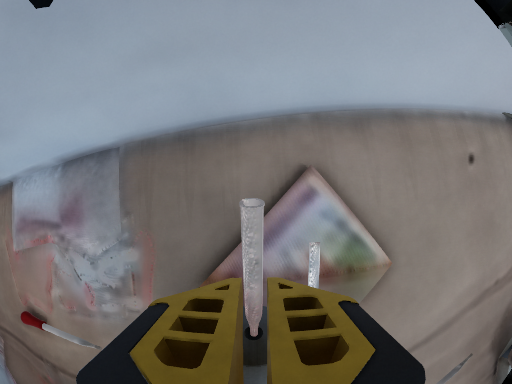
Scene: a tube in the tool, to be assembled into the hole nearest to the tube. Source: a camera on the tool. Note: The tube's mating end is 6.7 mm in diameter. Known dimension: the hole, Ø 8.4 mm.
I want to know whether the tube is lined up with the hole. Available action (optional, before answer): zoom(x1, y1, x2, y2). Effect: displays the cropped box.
zoom(200, 280, 300, 380)
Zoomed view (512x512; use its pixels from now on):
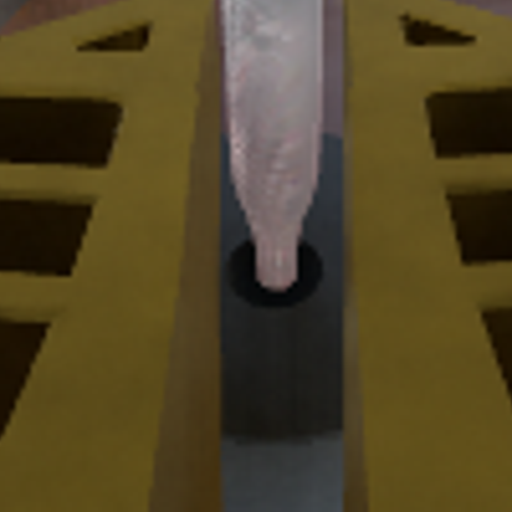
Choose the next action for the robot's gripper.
Move the tube 2.2 mm further from the camera. Then guide it straight in.
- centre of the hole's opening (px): (274, 270)
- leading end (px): (276, 273)
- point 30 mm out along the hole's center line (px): (270, 34)
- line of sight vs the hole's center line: 35°
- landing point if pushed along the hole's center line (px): (277, 289)
